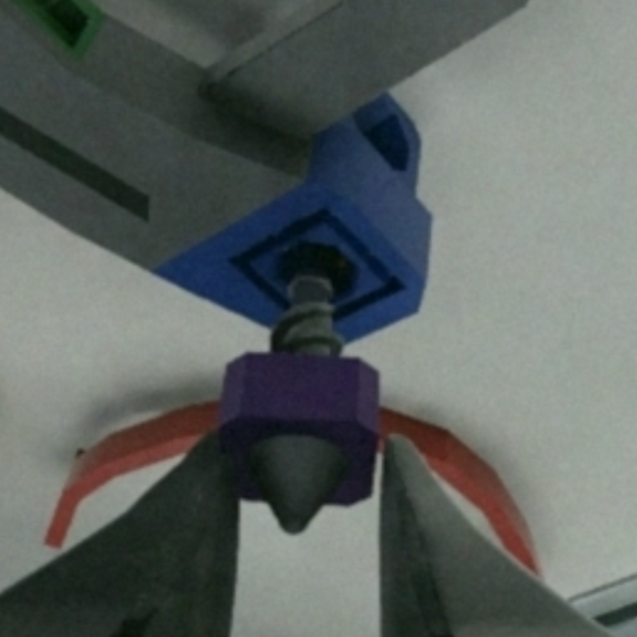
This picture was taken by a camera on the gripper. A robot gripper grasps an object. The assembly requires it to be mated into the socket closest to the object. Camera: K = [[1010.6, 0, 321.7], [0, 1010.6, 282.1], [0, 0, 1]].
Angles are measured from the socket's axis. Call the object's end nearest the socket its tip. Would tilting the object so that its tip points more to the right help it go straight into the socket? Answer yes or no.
yes
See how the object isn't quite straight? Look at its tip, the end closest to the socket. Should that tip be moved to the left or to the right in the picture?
Right
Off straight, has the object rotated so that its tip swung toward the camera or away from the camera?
Toward the camera
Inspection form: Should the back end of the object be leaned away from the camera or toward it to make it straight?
The back end should be leaned 2° toward the camera.
